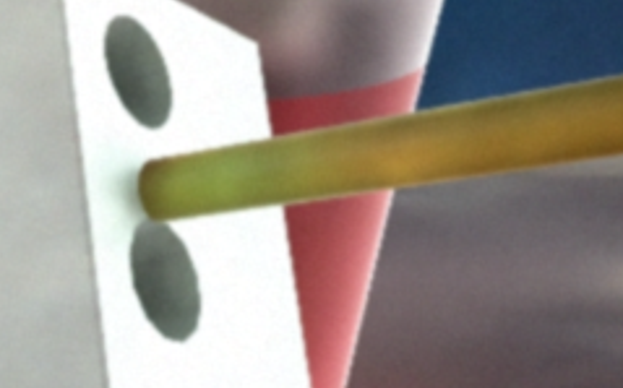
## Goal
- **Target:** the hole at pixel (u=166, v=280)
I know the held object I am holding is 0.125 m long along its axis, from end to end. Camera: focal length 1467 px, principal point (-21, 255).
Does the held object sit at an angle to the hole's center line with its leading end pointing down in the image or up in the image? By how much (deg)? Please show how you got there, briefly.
Leading end at (154, 191)
30 mm back along its center line: (480, 137)
If it were straight, that would be at (471, 89)
The difference has a component of 49.1 px down in the image
At about 12.59 px/mm, that's 49.1 / 12.59 = 3.9 mm
Its tail end leans asin(3.9 / 30) = 7° that way, so its leading end points up in the image
Answer: 7 deg up
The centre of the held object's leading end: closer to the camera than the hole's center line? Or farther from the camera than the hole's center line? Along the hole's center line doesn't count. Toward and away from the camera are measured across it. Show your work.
Leading end at (154, 191), hole at (166, 280)
Gap along the axis ≈ 0.6 mm
Pushed straight in, it lands at (149, 193)
Its miss has a component of 8.9 px farther from the camera
Scale that way ≈ 5.45 px/mm
Offset = 8.9 / 5.45 = 1.6 mm
Answer: Farther
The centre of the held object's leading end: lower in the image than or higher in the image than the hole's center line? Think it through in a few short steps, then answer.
Leading end at (154, 191), hole at (166, 280)
Gap along the axis ≈ 0.6 mm
Pushed straight in, it lands at (149, 193)
Its miss has a component of 88.2 px up in the image
Scale that way ≈ 10.94 px/mm
Offset = 88.2 / 10.94 = 8.1 mm
Answer: Higher
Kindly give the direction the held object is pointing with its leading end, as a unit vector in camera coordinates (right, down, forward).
[-0.79, 0.12, 0.60]
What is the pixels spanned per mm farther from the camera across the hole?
5.5
